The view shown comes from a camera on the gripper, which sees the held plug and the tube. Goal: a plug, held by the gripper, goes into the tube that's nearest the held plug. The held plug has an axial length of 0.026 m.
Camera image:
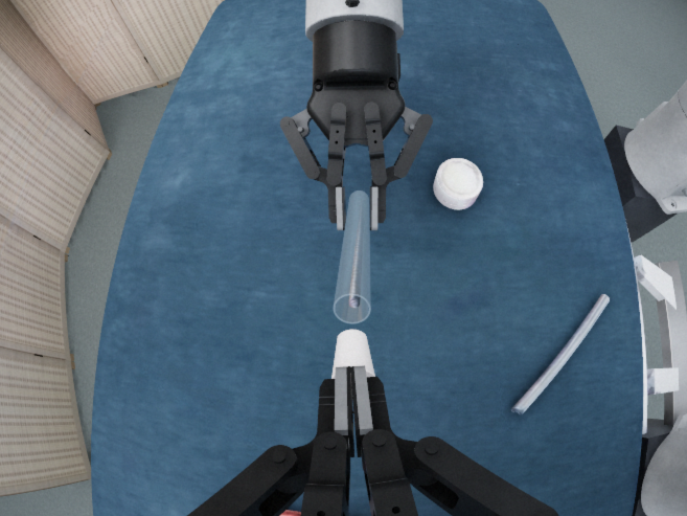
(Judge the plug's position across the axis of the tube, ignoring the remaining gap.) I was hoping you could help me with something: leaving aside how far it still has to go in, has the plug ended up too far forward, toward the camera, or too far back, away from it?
back
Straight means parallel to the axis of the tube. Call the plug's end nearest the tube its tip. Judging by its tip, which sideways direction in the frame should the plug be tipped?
Right
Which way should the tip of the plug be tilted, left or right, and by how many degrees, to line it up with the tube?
Right, 4 degrees
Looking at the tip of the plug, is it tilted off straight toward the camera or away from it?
Toward
